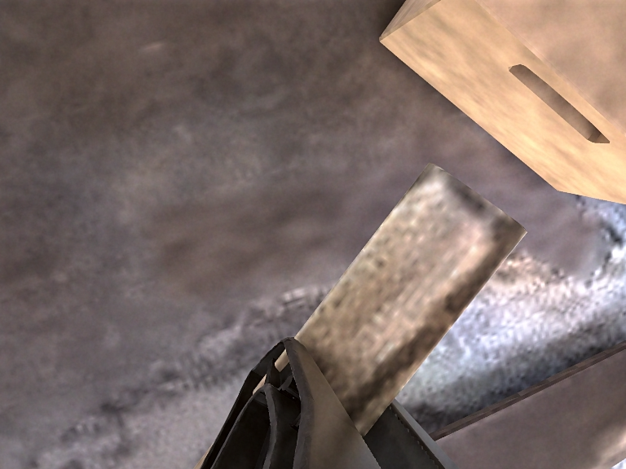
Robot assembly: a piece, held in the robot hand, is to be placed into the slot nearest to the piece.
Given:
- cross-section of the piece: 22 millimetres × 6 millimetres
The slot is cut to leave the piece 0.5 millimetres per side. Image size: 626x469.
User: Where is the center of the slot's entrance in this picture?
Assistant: (559, 105)
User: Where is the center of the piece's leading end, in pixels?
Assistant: (477, 196)
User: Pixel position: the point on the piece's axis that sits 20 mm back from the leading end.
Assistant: (412, 279)
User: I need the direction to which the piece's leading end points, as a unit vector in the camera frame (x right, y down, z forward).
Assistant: [0.60, -0.79, -0.07]
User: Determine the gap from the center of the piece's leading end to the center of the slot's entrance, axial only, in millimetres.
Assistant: 21.5
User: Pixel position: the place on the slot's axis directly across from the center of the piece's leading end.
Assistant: (486, 200)
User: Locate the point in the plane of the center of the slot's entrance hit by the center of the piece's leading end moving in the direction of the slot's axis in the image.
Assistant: (548, 103)
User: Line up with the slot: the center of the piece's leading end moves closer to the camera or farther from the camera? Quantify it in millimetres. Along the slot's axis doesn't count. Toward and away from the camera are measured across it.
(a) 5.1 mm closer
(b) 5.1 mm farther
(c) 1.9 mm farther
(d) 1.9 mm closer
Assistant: d
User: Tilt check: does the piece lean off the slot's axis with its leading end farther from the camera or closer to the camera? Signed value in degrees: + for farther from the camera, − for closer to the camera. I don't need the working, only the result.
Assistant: 1
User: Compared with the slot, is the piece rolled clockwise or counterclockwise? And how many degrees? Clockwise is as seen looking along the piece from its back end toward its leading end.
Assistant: 23° counterclockwise
